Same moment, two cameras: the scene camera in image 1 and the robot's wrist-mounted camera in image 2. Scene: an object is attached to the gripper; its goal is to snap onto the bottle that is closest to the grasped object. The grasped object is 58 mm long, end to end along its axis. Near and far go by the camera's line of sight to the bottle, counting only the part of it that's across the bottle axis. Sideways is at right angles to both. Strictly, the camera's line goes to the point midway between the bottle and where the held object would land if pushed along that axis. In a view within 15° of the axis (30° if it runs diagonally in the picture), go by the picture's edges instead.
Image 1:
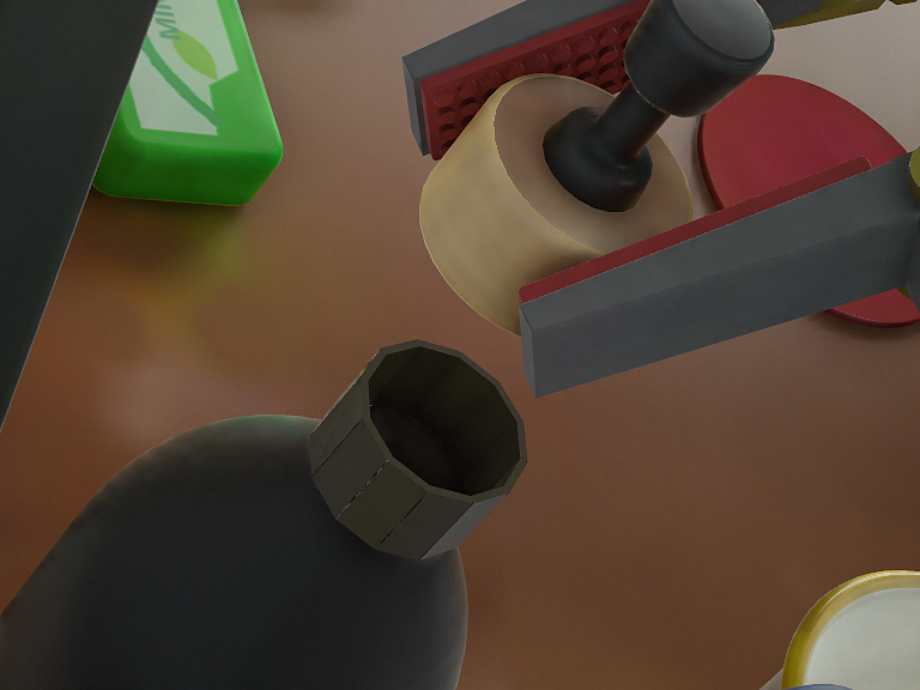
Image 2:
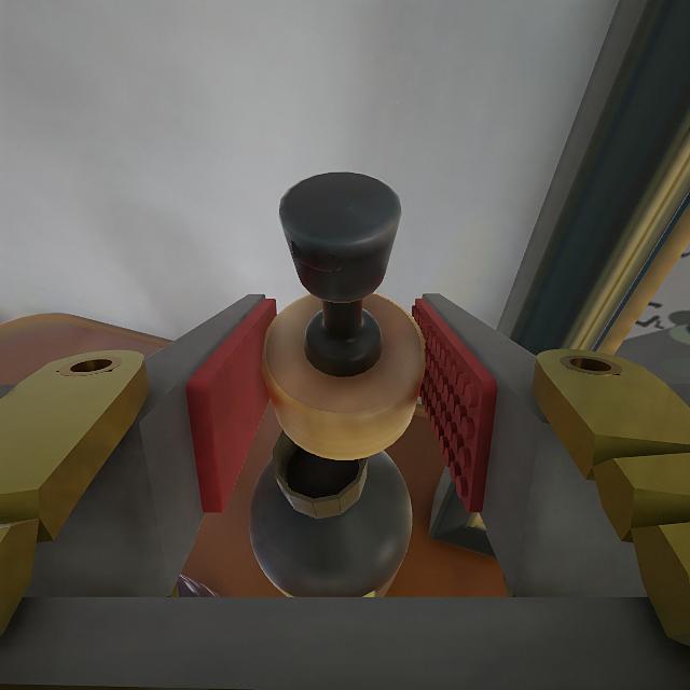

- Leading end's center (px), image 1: (520, 251)
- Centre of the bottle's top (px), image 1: (445, 420)
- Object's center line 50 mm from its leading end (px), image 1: (691, 48)
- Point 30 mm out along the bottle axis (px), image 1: (537, 318)
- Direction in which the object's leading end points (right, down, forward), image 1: [-0.48, 0.56, 0.67]
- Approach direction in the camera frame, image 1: [-0.49, 0.55, 0.68]
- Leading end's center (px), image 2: (344, 394)
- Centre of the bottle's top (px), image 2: (319, 454)
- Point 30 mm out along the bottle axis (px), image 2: (310, 411)
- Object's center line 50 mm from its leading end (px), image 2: (340, 243)
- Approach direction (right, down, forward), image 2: [0.03, 0.60, 0.80]
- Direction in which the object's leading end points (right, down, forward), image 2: [0.01, 0.61, 0.79]
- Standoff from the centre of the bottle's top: 35 mm
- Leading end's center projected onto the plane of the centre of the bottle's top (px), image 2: (347, 447)
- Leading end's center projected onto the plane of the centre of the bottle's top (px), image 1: (413, 373)

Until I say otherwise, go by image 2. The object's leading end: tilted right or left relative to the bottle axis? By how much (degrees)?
Left, 1 degree

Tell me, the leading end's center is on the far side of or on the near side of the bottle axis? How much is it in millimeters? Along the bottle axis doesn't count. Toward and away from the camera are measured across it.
Far side, 1 mm

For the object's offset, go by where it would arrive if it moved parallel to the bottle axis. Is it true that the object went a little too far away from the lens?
Yes

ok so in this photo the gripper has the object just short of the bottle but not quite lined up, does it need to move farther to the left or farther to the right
farther to the left

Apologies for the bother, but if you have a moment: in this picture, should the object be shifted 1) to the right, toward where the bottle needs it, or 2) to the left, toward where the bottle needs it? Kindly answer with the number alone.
2

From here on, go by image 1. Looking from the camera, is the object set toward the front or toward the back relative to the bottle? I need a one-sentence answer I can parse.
It is set toward the back.

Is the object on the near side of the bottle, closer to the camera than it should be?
No
